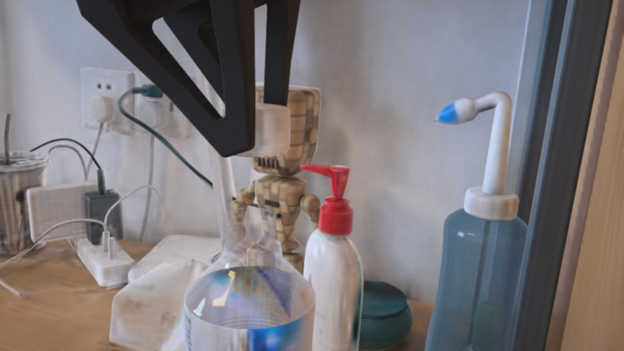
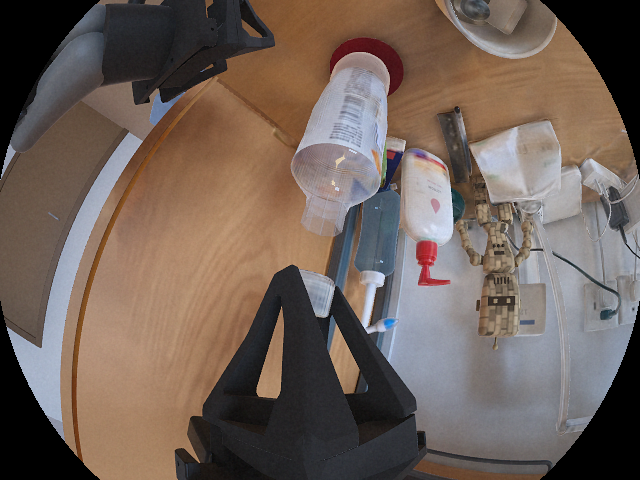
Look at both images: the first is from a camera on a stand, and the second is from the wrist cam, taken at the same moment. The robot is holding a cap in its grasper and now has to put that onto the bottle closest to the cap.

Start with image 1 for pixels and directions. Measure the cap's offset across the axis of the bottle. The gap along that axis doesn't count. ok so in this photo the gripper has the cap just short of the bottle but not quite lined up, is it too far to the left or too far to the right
too far to the right
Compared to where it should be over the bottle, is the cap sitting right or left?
right
